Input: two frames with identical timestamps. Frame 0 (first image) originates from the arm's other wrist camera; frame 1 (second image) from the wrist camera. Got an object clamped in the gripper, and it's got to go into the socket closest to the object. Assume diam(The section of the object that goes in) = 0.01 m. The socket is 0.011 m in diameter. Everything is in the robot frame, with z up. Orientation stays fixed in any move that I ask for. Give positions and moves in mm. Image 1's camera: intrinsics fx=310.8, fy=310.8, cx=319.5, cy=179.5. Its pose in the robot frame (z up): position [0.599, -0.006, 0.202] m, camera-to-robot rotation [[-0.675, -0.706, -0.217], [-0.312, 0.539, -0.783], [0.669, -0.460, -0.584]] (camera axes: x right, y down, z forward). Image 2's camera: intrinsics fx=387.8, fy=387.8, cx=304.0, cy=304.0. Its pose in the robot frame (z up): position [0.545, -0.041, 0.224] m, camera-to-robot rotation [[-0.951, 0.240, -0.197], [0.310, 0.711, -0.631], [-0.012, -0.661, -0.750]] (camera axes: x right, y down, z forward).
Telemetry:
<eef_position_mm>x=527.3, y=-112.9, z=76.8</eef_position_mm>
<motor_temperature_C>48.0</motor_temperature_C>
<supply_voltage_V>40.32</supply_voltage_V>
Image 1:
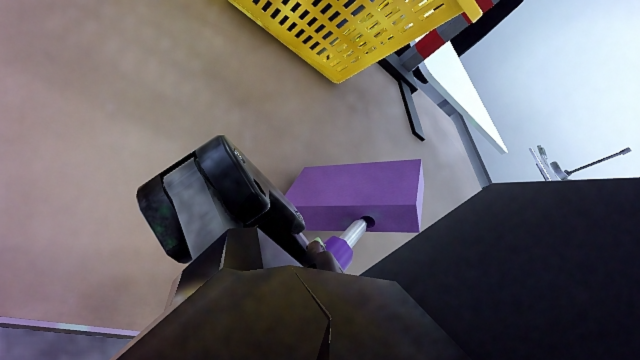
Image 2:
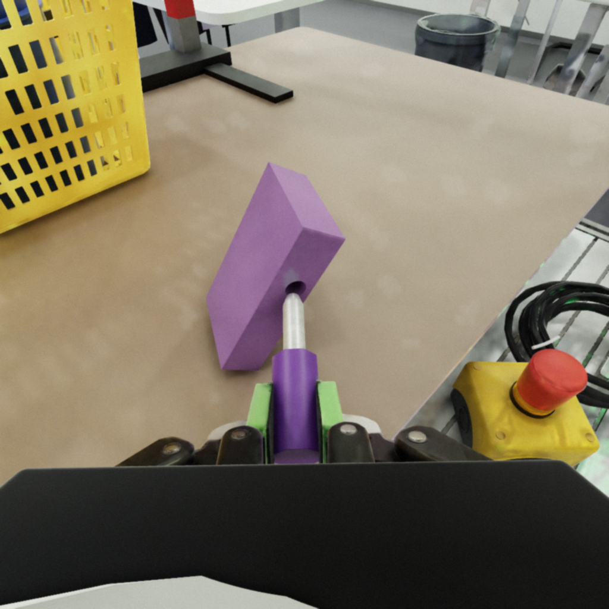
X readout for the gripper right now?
527.3
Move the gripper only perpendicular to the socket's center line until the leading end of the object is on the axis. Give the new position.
x=524.9, y=-112.9, z=78.4
